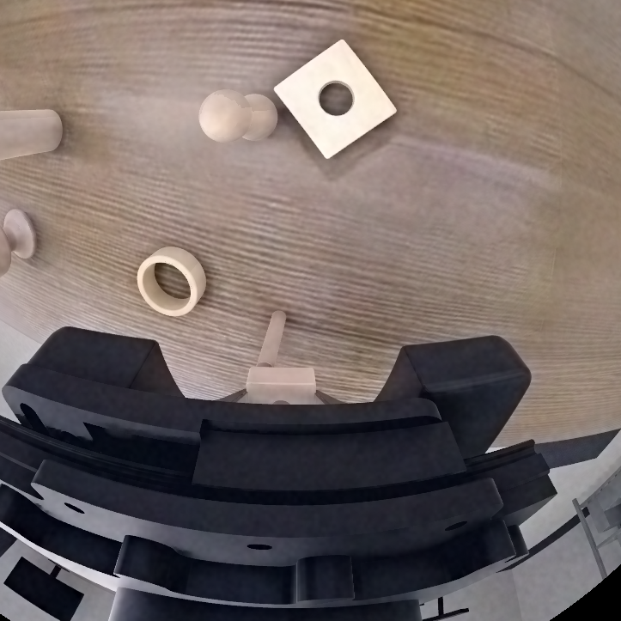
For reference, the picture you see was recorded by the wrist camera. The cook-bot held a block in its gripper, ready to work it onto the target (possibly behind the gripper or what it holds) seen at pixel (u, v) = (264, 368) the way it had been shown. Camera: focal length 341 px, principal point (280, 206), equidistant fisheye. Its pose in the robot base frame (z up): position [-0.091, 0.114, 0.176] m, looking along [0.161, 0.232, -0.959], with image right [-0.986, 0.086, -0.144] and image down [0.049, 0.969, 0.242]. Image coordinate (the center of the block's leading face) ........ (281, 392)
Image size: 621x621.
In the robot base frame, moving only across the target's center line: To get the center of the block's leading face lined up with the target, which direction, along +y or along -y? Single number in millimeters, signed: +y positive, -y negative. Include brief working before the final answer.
Move right ≈ -10.6 mm, along [-0.96, 0.26, 0.00]
Move farther from the camera ≈ -6.7 mm, along [0.26, 0.96, 0.00]
y: -10.6 × 0.26 + -6.7 × 0.96 = -9.2 mm
Answer: -9.2
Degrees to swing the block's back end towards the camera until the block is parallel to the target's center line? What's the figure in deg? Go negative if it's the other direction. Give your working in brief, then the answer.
If it were straight, the block would be seen about 46° from end-on
It's seen about 33° from end-on
Its back end leans 46 - 33 = 13° closer to the camera, so its leading end points farther from the camera
Answer: -13
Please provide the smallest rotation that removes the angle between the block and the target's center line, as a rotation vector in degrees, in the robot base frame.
[-12, 8, 0]
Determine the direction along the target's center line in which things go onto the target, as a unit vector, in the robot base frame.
[0.00, 0.00, -1.00]
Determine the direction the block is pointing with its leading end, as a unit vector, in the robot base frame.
[0.13, 0.21, -0.97]
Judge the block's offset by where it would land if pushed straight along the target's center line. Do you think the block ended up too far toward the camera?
No
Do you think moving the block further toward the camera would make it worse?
No
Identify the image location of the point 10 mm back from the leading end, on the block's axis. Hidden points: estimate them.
(281, 403)
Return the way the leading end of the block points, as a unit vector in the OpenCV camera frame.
[0.03, -0.02, 1.00]
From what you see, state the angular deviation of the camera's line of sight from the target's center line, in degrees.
43
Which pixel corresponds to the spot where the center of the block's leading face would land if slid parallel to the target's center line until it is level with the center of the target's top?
(283, 382)
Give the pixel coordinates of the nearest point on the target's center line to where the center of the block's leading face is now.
(262, 377)
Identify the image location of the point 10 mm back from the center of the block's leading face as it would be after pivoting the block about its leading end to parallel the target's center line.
(278, 406)
